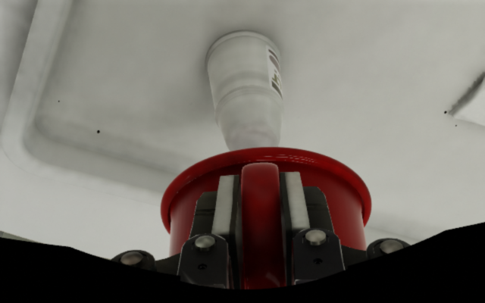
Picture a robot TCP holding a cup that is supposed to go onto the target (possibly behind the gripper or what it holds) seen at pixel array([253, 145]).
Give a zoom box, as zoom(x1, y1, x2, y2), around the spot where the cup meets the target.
zoom(140, 13, 430, 303)
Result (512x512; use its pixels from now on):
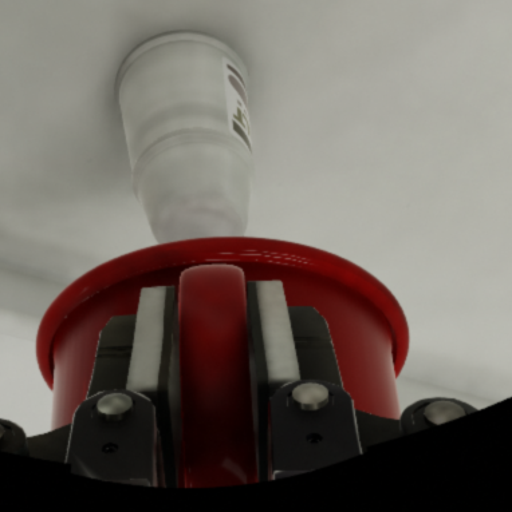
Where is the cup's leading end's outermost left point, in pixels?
[41, 356]
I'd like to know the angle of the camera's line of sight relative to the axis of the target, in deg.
44
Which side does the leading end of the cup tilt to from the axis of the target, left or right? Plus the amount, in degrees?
4° right
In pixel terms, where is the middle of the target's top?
[200, 233]
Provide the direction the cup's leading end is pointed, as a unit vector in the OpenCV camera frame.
[-0.01, -0.78, 0.63]
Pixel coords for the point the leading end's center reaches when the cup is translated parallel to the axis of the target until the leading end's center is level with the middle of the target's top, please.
[205, 218]
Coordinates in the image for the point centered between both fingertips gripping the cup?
[214, 331]
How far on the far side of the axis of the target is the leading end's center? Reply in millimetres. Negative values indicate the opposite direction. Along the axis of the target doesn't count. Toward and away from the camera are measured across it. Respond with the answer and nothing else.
-5.8
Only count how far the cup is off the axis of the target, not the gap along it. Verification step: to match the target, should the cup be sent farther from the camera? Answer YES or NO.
YES
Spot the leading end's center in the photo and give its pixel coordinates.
[220, 345]
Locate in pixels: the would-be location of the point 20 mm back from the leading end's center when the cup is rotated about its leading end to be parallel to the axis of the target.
[228, 410]
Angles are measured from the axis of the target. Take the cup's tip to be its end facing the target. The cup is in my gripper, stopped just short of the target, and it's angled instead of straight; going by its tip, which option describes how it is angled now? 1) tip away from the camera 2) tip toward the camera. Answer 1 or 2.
2
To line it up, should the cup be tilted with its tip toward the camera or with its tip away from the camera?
Tilt it 6° with its tip away from the camera.
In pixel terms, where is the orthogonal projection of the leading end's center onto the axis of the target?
[215, 360]
